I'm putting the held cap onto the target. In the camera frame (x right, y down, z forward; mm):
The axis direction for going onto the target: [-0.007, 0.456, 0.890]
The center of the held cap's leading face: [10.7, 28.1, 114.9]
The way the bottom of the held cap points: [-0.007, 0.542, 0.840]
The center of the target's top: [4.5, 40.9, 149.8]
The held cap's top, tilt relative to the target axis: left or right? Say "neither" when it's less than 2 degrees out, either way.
neither

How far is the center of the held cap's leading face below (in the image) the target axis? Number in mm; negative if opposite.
4.5

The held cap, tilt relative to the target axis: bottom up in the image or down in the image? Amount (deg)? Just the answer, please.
5.7 degrees down

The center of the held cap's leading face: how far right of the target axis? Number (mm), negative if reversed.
5.9
